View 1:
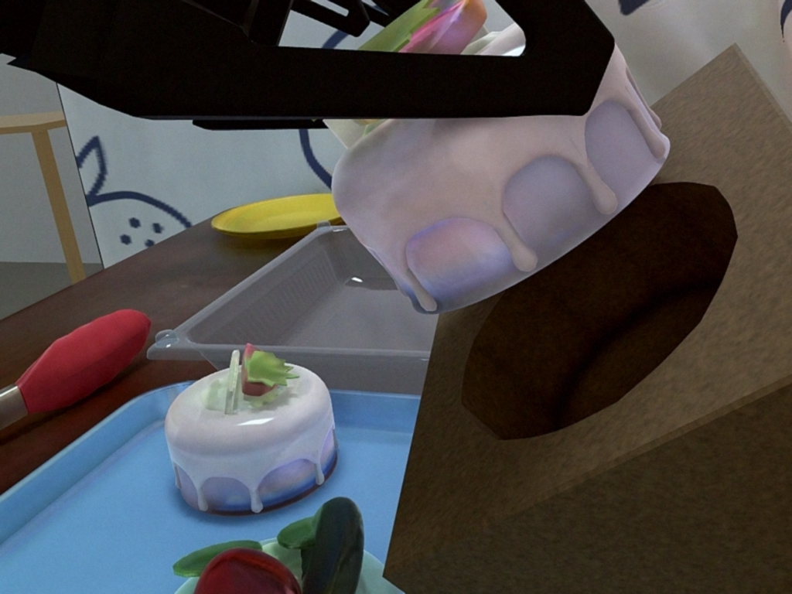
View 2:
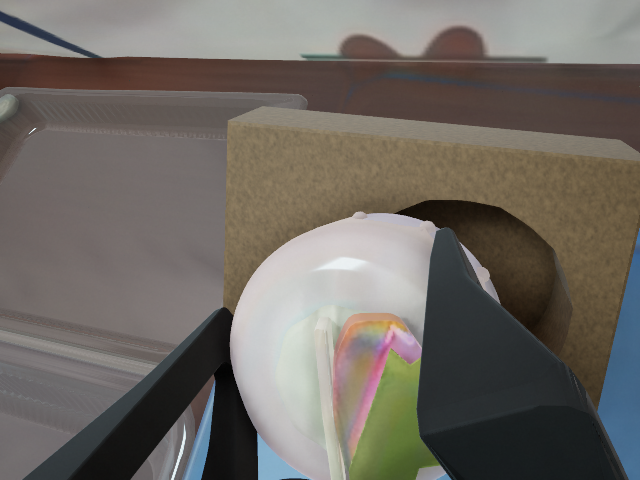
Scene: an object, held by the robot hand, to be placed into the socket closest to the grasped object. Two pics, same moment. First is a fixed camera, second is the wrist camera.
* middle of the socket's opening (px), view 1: (581, 302)
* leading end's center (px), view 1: (532, 222)
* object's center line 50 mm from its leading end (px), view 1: (403, 31)
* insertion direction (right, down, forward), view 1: [0.71, 0.64, 0.30]
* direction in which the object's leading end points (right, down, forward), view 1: [0.58, 0.78, 0.23]
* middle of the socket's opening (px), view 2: (449, 311)
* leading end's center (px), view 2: (384, 329)
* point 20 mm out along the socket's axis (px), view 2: (449, 341)
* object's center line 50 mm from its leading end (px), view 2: (328, 395)
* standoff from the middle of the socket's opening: 1.40 cm
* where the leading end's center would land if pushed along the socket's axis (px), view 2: (388, 309)
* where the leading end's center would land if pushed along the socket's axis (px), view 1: (571, 262)
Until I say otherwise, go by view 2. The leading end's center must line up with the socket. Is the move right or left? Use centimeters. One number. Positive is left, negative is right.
-1.82
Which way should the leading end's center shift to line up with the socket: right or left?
right
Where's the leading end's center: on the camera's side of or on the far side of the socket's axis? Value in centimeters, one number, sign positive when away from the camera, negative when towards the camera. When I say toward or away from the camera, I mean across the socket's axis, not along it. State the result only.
0.20
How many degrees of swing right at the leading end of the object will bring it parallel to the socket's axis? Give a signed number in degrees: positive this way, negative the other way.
-9
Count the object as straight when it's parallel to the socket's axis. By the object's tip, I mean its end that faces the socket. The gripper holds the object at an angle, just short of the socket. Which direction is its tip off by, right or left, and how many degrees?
Right, 9 degrees
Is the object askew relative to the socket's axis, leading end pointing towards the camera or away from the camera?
away
